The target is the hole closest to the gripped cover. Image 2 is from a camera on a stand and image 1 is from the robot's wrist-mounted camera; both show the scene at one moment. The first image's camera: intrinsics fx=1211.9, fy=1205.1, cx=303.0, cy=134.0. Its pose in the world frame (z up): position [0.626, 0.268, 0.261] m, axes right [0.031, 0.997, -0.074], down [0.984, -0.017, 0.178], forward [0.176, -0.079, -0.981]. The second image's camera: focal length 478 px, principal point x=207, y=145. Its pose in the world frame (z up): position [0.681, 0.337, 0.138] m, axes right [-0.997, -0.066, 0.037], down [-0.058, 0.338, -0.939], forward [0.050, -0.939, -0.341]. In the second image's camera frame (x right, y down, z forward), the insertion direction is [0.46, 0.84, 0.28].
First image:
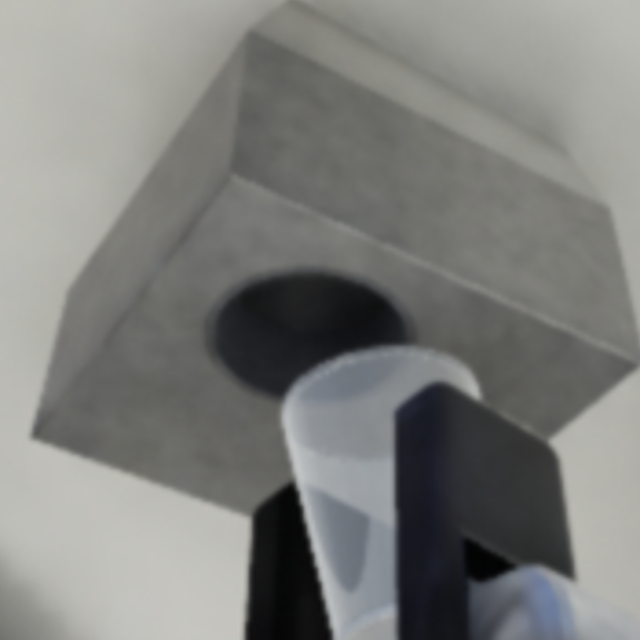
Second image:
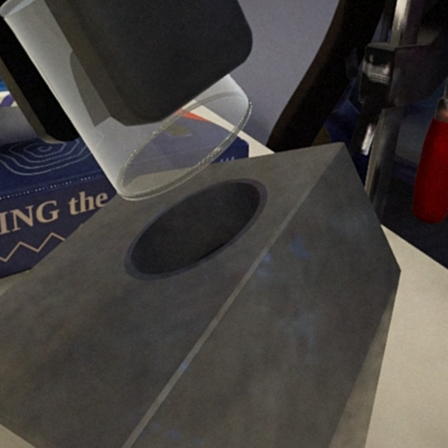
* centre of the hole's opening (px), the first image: x=310, y=340
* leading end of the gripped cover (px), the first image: x=380, y=404
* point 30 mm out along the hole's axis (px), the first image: x=302, y=519
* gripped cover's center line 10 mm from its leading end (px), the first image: x=391, y=472
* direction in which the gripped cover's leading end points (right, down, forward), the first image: [-0.09, -0.70, 0.71]
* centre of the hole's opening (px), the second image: x=194, y=224
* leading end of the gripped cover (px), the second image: x=182, y=144
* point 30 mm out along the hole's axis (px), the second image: x=116, y=91
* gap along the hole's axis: 18.6 mm
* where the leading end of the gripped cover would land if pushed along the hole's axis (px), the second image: x=233, y=234
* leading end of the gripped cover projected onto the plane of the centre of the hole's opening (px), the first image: x=379, y=298

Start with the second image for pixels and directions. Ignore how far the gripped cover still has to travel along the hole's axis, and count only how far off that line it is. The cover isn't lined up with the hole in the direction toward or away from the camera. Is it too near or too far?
Too near

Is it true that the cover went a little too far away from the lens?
No

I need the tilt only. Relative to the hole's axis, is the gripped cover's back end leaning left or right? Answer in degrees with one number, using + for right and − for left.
-7

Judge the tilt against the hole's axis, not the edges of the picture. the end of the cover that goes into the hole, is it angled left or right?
right

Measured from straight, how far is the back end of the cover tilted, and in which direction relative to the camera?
5°, toward the camera

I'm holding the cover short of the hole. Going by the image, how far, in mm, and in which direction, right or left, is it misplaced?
5.3 mm, right
